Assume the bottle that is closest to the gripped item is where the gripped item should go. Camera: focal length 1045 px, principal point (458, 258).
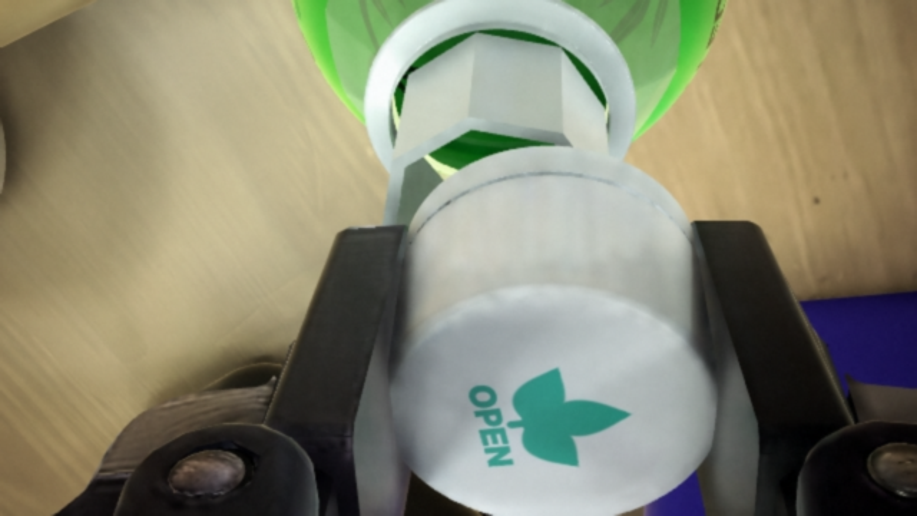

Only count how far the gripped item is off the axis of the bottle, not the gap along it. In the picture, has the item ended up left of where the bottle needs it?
No
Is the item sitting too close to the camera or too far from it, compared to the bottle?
Too far
